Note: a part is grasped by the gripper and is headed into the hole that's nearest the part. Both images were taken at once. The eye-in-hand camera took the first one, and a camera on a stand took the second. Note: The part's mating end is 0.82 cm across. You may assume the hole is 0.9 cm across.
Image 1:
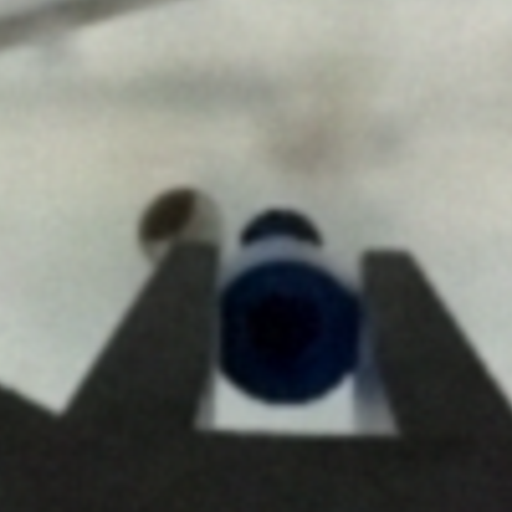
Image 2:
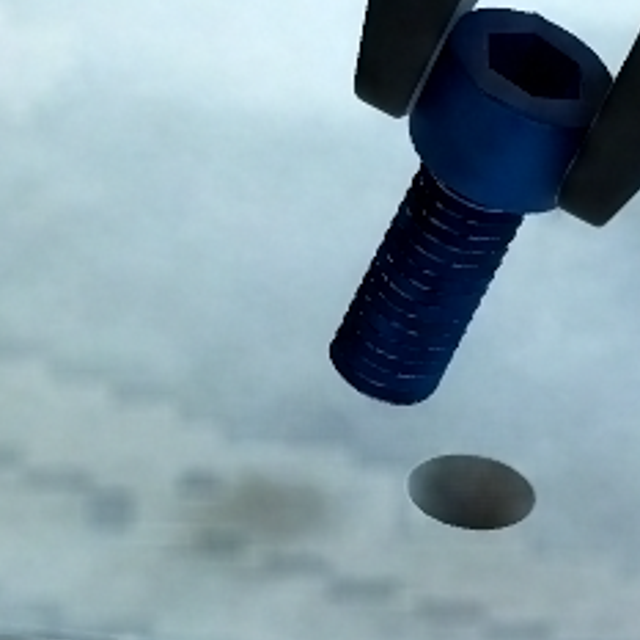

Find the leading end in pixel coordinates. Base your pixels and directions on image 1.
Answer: (280, 248)
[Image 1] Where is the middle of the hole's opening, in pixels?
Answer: (184, 232)
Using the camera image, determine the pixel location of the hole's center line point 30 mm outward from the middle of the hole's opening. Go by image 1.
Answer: (265, 316)
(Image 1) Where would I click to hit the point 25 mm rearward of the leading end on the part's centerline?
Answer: (282, 320)
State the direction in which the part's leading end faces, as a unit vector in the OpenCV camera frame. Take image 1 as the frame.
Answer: [-0.06, -0.13, 0.99]
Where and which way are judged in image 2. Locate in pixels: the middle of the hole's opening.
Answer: (470, 490)
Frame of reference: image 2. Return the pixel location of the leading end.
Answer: (381, 371)
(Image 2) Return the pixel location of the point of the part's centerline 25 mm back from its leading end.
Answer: (516, 106)
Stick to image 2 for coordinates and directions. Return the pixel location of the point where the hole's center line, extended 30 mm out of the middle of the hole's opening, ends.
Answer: (526, 132)
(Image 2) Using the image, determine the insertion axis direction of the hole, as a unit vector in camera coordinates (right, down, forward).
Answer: [-0.11, 0.84, 0.52]
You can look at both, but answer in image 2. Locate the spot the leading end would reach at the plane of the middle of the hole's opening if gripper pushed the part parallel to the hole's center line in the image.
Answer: (368, 461)
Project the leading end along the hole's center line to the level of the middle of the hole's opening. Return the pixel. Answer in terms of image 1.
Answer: (258, 229)
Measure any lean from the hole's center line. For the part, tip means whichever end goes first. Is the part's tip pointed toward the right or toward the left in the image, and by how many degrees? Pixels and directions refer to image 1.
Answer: Toward the right, 16°
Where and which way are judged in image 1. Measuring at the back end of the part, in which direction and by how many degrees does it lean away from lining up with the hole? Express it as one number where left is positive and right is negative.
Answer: +16°
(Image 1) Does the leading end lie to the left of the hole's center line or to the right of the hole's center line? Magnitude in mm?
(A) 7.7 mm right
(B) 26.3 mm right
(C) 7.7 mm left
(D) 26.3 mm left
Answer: A
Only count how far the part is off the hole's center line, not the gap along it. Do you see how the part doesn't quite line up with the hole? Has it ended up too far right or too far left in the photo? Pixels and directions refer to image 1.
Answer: It's ended up too far right.
